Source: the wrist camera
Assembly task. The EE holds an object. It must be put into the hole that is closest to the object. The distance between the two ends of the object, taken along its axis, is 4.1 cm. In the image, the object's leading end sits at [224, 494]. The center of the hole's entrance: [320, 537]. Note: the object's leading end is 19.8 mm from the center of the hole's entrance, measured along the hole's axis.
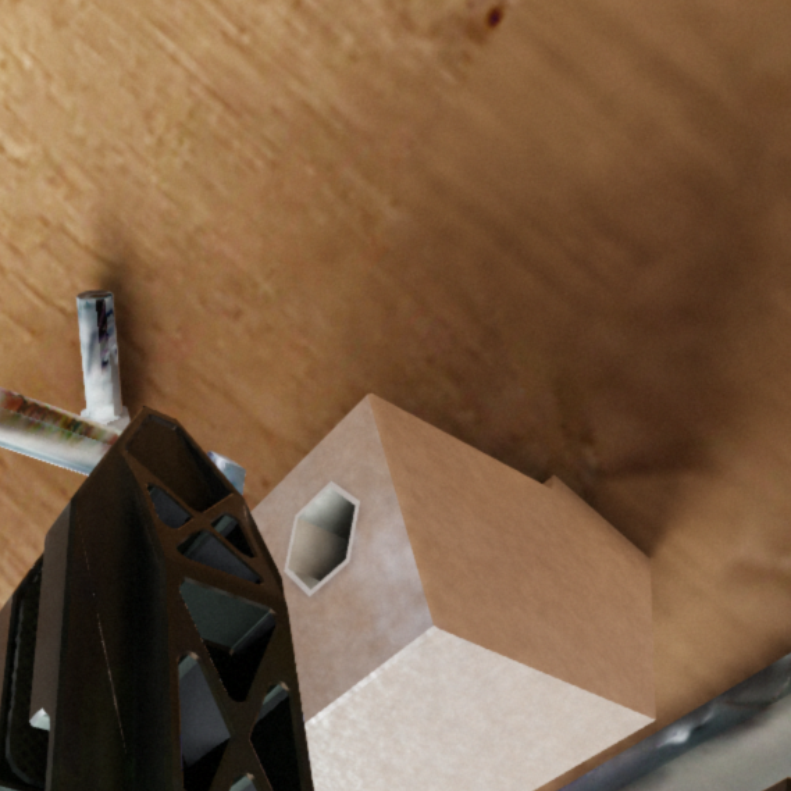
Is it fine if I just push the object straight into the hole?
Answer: Not yet. Swing the object's tail end 4.0° up in the image and 4.7° farther from the camera, pivoting on its leading end. Move the object 0.19 cm farther from the camera. Then guide it straight in.
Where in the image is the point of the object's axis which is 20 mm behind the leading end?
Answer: [110, 454]
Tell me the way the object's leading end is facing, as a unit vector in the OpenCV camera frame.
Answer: [0.83, 0.29, 0.48]
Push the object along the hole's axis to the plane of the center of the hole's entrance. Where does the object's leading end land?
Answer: [327, 539]
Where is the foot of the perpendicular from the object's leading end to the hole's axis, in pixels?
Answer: [219, 492]
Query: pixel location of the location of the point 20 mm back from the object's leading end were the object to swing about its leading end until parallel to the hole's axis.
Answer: [109, 443]
